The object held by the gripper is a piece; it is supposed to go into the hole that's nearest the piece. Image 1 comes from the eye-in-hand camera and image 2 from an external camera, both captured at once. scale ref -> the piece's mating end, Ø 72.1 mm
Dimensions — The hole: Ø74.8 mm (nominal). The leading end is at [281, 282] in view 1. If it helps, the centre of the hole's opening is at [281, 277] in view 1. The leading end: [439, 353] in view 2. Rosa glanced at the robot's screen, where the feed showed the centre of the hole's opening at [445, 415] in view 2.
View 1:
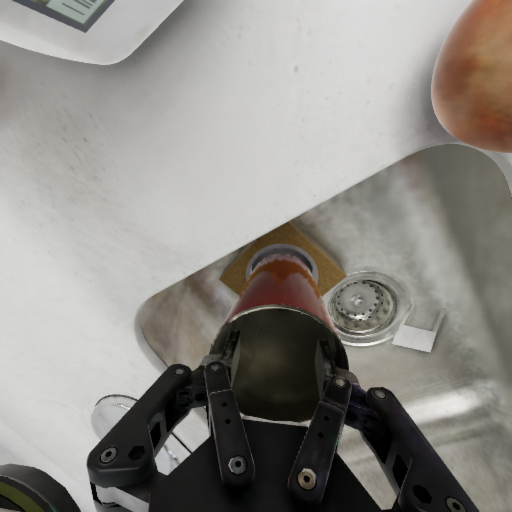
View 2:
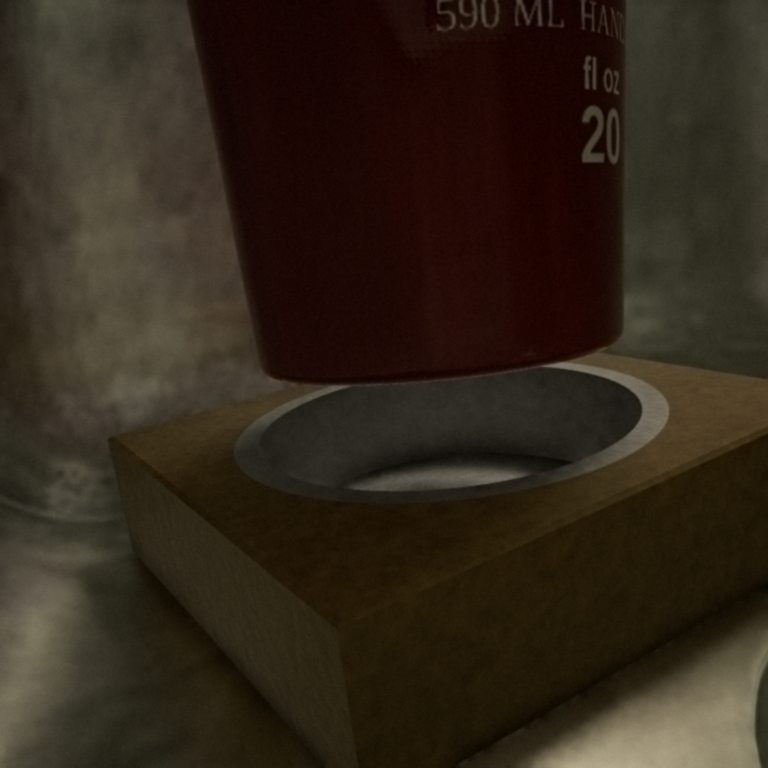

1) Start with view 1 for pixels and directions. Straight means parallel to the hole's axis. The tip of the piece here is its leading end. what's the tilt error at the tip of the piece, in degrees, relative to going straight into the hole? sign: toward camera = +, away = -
-6°
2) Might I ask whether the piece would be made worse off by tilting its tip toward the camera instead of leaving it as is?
No
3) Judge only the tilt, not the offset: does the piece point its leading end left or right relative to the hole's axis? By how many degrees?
1° right
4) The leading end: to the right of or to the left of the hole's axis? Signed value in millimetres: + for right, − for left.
0.1
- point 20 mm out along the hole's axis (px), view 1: [281, 285]
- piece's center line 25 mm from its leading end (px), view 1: [280, 292]
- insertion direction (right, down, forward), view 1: [0.10, -0.38, 0.92]
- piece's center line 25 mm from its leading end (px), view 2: [426, 223]
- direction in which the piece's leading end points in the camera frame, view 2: [0.11, 0.98, 0.16]
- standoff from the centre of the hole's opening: 12.8 mm
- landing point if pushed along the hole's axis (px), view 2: [446, 415]
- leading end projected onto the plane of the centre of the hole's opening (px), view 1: [281, 277]
